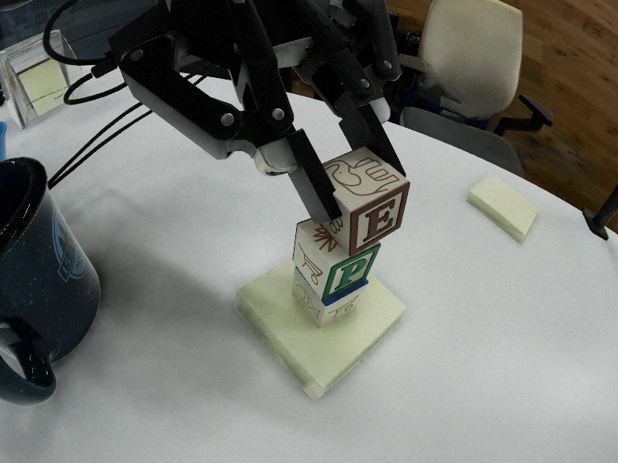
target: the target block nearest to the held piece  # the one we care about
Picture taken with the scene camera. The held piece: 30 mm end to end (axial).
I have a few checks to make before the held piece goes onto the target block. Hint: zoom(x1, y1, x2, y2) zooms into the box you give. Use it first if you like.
zoom(280, 120, 470, 310)
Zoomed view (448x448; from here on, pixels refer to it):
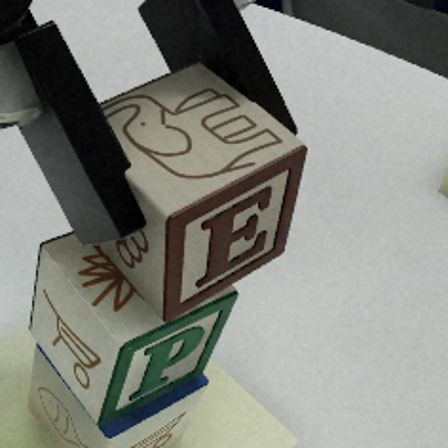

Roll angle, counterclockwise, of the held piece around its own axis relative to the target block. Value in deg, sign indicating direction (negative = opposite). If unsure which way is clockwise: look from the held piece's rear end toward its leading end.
-1.5
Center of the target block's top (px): [140, 266]
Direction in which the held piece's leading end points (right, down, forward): [0.09, 0.61, 0.79]

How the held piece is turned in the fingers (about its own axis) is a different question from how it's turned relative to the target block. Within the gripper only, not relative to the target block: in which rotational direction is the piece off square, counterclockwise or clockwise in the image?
Clockwise

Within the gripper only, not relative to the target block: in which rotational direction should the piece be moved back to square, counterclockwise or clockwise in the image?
Counterclockwise
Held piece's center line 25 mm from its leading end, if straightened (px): [213, 139]
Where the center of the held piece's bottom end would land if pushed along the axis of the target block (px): [176, 254]
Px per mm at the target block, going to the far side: 3.6
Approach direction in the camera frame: [-0.12, 0.68, 0.72]

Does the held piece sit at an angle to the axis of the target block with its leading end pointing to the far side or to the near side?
Far side

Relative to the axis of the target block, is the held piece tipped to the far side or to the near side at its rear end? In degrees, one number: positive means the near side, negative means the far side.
9.1
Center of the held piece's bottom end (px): [181, 238]

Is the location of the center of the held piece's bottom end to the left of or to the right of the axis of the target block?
Right

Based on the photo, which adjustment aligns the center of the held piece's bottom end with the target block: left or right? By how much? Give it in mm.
Left, 6.3 mm

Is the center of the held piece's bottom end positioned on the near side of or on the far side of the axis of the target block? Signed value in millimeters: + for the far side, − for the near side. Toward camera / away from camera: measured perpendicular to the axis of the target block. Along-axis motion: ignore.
6.3

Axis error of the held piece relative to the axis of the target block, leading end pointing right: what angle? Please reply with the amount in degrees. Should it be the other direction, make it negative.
9.4

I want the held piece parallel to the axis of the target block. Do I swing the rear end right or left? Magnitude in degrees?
Right, 9.4°
